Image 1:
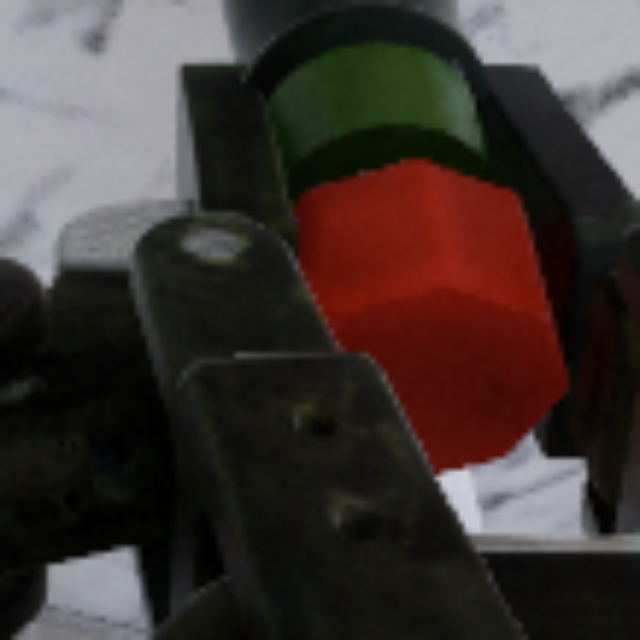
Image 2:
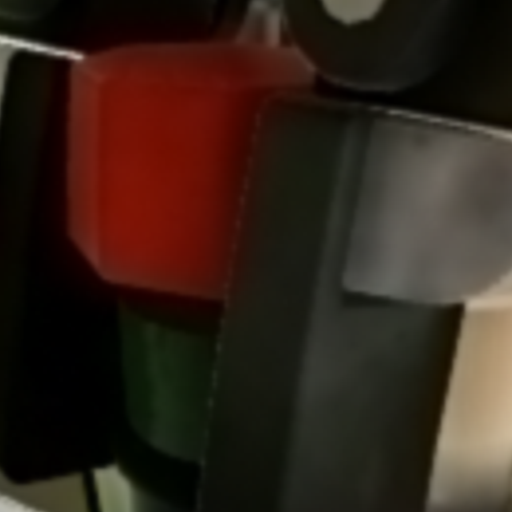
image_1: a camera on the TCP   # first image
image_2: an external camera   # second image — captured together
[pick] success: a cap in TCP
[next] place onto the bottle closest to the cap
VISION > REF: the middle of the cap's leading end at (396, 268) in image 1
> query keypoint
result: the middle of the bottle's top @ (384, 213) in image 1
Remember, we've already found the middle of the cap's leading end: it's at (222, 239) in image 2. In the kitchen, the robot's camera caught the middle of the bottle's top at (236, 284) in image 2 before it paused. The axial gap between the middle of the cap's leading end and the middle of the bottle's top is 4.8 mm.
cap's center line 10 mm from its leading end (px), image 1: (415, 351)
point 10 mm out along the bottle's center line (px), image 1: (402, 292)
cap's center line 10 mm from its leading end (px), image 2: (221, 118)
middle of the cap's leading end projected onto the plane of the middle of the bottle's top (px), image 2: (223, 293)
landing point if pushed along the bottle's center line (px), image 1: (387, 231)
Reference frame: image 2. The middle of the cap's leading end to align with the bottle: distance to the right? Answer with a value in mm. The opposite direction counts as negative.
1.1
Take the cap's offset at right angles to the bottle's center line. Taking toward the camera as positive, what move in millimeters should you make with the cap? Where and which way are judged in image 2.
-1.9 mm
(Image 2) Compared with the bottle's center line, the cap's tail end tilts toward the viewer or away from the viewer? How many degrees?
0°
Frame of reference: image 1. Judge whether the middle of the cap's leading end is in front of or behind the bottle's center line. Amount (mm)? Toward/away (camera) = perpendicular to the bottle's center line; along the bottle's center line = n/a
behind, 2.2 mm
